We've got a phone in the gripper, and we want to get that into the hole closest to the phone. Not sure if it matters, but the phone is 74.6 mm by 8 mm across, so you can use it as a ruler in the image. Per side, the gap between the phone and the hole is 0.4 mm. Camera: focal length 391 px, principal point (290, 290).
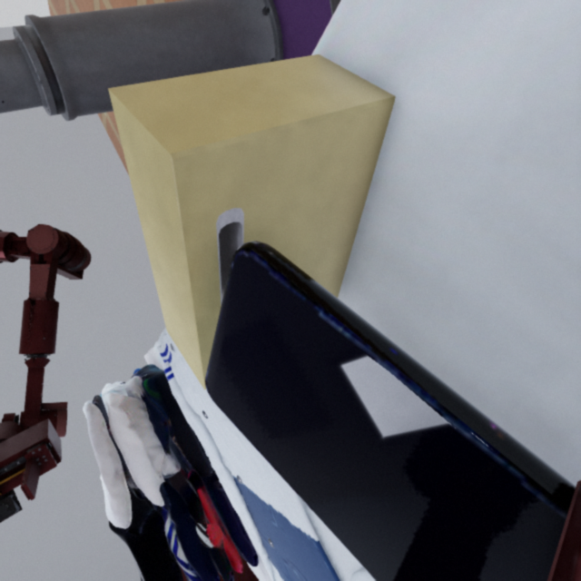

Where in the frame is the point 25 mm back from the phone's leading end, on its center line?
(273, 370)
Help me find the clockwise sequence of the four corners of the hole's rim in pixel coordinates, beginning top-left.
(218, 227), (242, 218), (241, 346), (225, 355)
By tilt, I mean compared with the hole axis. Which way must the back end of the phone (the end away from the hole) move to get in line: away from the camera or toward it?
Toward it
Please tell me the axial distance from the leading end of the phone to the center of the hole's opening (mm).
14.7
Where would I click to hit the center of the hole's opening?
(232, 298)
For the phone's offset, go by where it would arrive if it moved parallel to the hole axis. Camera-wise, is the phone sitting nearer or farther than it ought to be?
nearer
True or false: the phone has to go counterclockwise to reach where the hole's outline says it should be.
True.
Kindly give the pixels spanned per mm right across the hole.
2.6
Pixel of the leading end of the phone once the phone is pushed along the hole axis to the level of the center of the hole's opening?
(201, 293)
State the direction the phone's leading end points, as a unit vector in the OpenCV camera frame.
[-0.71, -0.59, 0.38]
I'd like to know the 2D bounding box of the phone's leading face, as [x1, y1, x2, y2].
[202, 241, 246, 378]
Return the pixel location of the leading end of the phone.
(222, 321)
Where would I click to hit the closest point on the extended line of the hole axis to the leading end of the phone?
(252, 324)
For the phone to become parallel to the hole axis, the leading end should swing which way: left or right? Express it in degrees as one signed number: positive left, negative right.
-8
